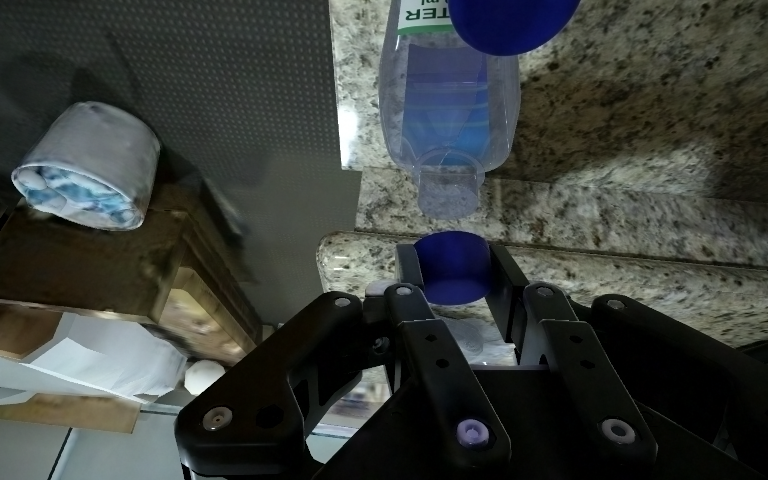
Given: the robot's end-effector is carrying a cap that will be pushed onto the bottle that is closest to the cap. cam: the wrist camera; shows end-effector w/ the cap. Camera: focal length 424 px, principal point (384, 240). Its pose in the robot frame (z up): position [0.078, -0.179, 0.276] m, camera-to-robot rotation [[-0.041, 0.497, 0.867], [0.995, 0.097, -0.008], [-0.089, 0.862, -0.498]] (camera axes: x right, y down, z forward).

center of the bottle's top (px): (447, 203)
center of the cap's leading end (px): (449, 250)
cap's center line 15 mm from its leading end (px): (452, 284)
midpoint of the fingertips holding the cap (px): (447, 266)
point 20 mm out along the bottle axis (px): (446, 244)
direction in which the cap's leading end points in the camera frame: [0.00, -0.85, 0.52]
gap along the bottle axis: 21.3 mm
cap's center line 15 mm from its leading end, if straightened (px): (448, 285)
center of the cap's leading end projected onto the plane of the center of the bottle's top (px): (449, 206)

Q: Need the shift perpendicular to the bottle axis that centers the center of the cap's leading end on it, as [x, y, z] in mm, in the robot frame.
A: [-2.2, -1.3, 0.0]

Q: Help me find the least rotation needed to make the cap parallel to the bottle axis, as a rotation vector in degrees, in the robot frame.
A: [5, 2, 0]

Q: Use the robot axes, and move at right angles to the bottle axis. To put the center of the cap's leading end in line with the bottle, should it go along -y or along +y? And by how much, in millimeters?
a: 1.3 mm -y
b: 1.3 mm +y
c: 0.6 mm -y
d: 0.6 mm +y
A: a

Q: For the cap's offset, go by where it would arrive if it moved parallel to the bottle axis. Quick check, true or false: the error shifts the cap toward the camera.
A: False

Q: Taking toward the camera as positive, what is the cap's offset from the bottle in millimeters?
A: -2.4 mm

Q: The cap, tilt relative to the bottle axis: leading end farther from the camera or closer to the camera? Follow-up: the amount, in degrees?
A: farther, 1°

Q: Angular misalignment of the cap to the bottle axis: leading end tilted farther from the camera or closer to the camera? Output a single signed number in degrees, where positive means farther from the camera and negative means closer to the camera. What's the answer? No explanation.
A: 1

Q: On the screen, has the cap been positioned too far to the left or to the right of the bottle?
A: It has been positioned too far to the right.

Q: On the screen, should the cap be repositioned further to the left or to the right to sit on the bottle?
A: It should be repositioned further to the left.
